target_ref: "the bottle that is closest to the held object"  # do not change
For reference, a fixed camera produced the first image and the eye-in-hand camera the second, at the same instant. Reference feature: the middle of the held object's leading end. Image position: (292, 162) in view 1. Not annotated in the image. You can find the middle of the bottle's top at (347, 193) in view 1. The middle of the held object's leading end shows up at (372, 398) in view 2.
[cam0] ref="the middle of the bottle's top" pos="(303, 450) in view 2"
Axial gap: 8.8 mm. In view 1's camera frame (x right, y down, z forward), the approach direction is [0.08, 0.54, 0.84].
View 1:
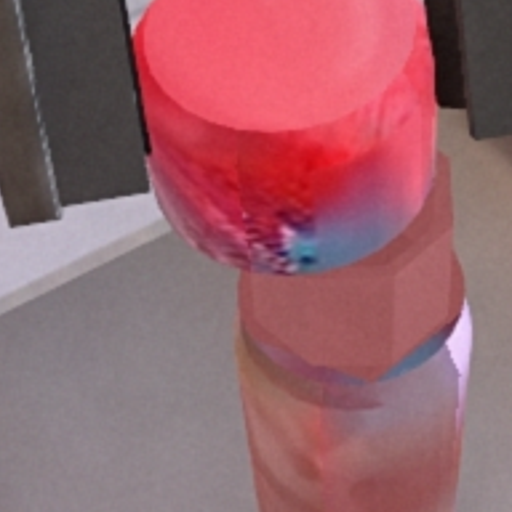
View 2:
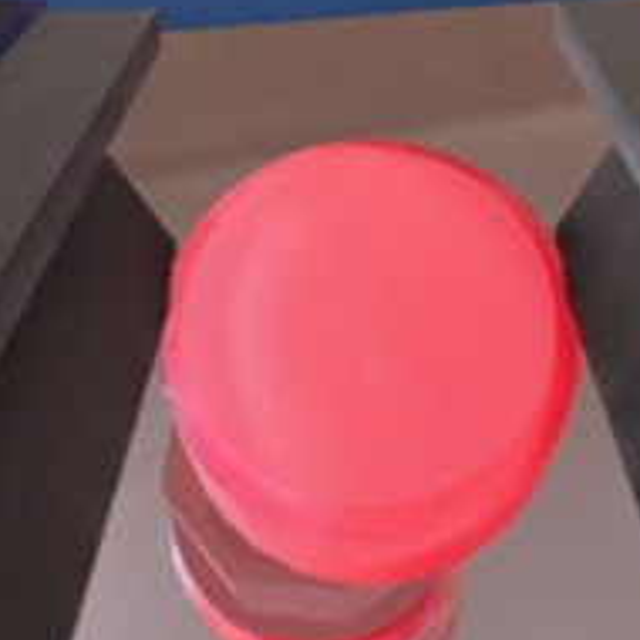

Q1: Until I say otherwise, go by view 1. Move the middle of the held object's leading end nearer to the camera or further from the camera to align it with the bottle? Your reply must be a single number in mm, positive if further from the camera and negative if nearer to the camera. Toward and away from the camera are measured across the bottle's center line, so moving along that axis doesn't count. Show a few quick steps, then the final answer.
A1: View 1: bottom at (292, 162), bottle at (347, 193)
View 2: bottom at (372, 398), bottle at (303, 450)
Let g be the gap along the axis, d the offset away from view 1's camera, and s the offset to the right in view 1
s ≈ -5.6 mm
In view 1 it looks 3.4 mm out along the axis: 0.62 g + 0.79 d + 0.02 s = 3.4
In view 2 it looks 2.6 mm out along the axis: 0.25 g - 0.91 d + 0.33 s = 2.6
Solving: g = 8.8 mm, d = -2.5 mm
Answer: 2.5
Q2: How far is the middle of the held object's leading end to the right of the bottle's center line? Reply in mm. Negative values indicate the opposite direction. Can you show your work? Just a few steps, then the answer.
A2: Bottom at (292, 162), bottle at (347, 193)
Gap along the axis ≈ 8.8 mm
Pushed straight on, it lands at (296, 214)
Its miss has a component of 52.5 px to the left
Scale that way ≈ 9.37 px/mm
Offset = 52.5 / 9.37 = 5.6 mm
Answer: -5.6
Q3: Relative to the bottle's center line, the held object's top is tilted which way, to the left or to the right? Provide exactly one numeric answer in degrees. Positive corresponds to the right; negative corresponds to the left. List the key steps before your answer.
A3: Bottom at (292, 162)
20 mm back along its center line: (278, 23)
If it were straight, that would be at (282, 23)
The difference has a component of 3.9 px to the left
At about 10.97 px/mm, that's 3.9 / 10.97 = 0.4 mm
Its top leans asin(0.4 / 20) = 1° that way, so its bottom points to the right
Answer: -1
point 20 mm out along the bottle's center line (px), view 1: (344, 66)
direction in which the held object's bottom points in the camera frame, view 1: [0.09, 0.54, 0.83]
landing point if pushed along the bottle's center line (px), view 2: (374, 427)
